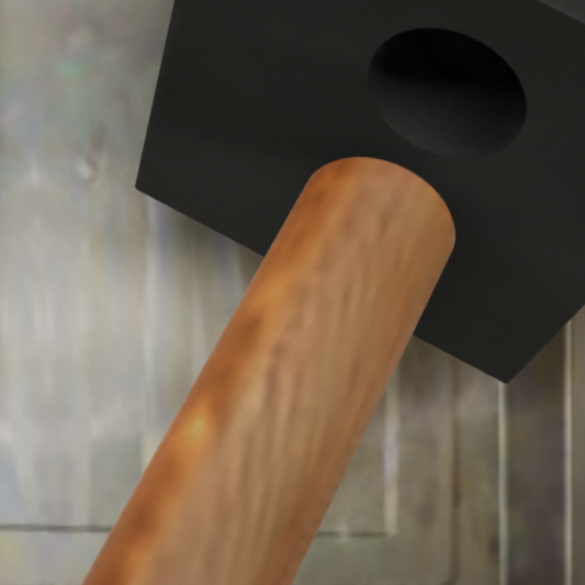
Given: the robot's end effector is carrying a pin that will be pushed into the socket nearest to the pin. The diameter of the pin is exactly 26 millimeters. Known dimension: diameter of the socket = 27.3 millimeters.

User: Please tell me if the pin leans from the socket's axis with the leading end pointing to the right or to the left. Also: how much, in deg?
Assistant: left, 0.6°
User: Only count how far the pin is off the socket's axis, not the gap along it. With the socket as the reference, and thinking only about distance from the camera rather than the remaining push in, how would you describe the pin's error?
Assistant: Further from the camera than the target
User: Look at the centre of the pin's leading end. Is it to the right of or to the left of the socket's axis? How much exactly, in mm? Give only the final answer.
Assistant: 0 mm
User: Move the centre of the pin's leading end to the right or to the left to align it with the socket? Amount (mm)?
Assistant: 0 mm
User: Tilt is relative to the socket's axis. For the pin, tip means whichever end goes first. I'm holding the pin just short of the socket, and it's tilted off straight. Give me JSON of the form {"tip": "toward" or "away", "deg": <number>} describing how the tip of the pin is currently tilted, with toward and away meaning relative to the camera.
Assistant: {"tip": "away", "deg": 3.9}
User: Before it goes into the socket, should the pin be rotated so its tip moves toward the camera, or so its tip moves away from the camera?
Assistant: It should be rotated so its tip moves toward the camera.
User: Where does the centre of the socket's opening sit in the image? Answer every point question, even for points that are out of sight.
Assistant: (444, 96)
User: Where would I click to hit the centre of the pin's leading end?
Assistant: (379, 215)
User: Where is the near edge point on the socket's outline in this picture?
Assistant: (475, 39)
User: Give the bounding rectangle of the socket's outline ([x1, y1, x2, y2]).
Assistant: [367, 28, 526, 158]
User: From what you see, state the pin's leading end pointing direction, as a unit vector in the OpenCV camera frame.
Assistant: [0.45, -0.79, 0.42]
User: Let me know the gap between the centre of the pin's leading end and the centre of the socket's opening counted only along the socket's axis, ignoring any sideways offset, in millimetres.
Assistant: 23 mm
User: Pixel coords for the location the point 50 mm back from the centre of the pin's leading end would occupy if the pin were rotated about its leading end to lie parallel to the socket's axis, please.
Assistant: (247, 461)
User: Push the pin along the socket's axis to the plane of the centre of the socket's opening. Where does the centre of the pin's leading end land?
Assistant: (432, 118)
